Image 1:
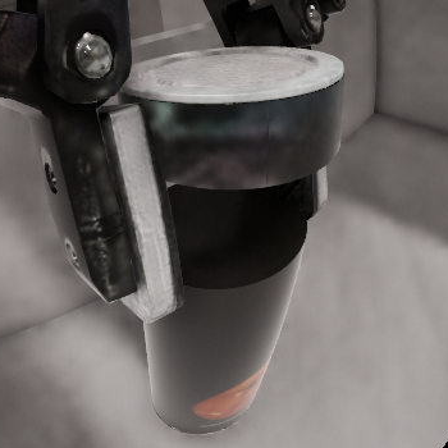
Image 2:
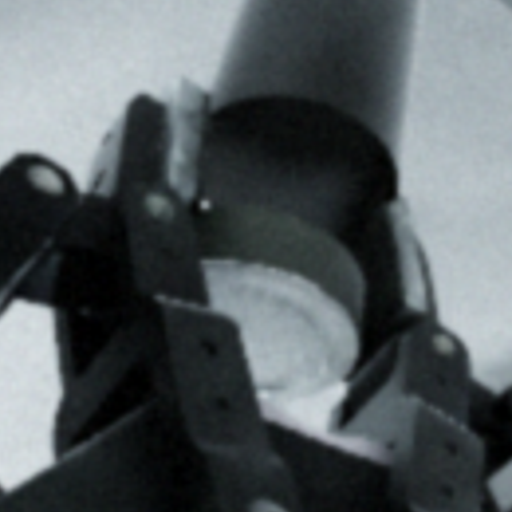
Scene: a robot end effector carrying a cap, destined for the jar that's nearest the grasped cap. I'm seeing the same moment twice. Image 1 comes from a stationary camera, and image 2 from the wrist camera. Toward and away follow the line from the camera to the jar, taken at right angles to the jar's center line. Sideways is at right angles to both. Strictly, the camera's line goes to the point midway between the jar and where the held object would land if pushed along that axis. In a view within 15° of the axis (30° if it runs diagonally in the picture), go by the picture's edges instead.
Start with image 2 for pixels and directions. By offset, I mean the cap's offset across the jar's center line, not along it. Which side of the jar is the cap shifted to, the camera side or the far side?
The far side, 3.9 mm.
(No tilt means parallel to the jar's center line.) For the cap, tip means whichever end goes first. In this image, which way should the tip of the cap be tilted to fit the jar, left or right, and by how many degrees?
Right, 4 degrees
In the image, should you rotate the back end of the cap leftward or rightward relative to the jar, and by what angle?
Leftward, 4°
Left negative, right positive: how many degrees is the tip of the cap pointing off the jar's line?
-4°
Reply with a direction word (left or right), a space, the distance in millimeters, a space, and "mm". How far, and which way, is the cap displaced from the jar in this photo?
left 3.0 mm
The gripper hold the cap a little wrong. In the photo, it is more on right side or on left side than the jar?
Left side
